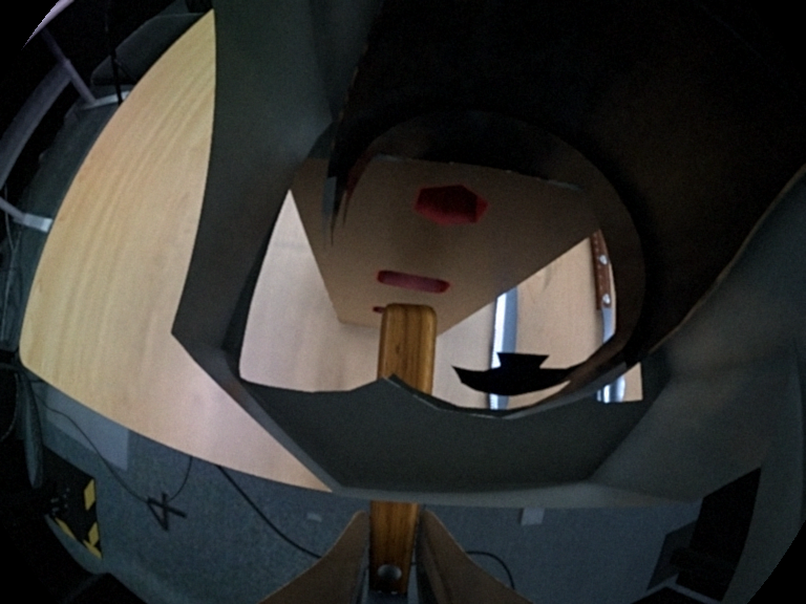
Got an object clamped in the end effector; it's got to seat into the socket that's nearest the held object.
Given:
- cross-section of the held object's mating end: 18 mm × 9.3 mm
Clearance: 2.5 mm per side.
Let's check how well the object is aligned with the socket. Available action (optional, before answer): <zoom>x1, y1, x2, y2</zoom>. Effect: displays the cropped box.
<zoom>320, 230, 500, 410</zoom>
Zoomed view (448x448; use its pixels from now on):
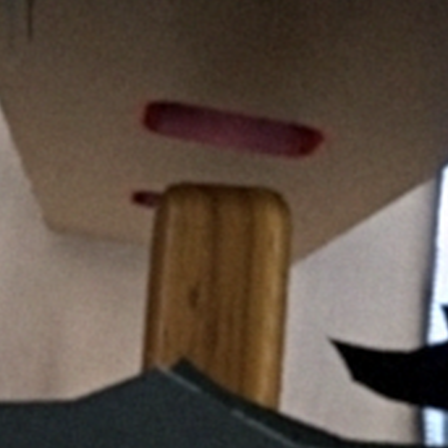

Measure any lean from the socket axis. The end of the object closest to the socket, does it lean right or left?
It leans left.

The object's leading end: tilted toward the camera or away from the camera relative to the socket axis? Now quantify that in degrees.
Away, 2 degrees

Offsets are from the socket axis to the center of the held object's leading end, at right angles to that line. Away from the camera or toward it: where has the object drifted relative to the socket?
Away from it

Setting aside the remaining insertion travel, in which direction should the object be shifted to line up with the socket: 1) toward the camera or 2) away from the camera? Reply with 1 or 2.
1

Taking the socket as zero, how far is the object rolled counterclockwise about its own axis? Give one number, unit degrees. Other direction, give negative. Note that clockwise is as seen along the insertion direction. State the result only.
7

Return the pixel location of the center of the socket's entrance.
(231, 131)

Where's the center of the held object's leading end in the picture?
(224, 186)

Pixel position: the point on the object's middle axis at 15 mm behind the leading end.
(216, 298)

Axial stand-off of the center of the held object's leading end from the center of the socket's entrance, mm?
6.1 mm

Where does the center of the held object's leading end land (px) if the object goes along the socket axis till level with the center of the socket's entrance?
(231, 143)
